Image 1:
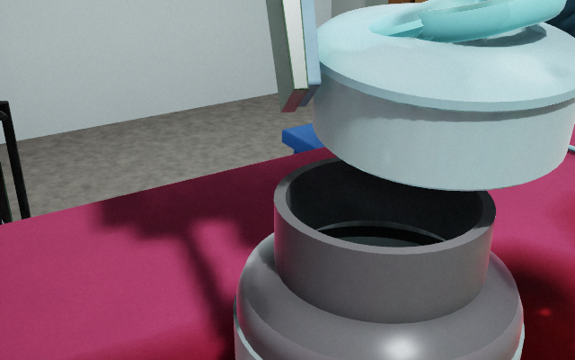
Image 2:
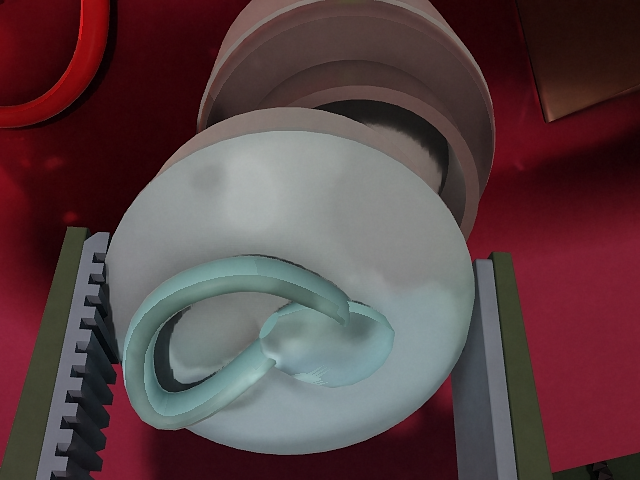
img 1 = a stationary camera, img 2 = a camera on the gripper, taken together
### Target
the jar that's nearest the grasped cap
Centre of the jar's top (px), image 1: (382, 196)
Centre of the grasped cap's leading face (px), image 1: (435, 128)
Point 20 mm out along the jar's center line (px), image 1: (387, 124)
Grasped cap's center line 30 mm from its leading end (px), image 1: (452, 13)
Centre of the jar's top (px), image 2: (354, 206)
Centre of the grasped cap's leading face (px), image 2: (290, 256)
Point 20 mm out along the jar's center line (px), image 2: (361, 252)
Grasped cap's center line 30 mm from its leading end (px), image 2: (289, 335)
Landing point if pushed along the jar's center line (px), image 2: (291, 218)
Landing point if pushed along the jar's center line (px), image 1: (429, 186)
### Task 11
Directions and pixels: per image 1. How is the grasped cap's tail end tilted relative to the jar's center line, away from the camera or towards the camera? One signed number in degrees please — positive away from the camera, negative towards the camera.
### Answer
-5
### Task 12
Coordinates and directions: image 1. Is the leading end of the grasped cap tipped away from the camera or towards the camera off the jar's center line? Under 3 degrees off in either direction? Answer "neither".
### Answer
Away
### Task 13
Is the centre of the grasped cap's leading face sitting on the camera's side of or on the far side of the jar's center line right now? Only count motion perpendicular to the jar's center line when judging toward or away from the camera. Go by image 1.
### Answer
Far side
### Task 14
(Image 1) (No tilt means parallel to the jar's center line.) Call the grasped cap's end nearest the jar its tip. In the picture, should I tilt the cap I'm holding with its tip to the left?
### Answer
No
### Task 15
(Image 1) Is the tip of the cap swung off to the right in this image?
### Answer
No.
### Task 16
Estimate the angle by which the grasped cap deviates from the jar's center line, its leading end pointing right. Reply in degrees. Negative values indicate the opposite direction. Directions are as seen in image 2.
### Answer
-1
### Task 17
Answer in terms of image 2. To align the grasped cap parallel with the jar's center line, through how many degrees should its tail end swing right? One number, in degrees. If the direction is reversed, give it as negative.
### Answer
-1
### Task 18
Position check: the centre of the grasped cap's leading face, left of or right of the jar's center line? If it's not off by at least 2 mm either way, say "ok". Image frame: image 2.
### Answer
Left
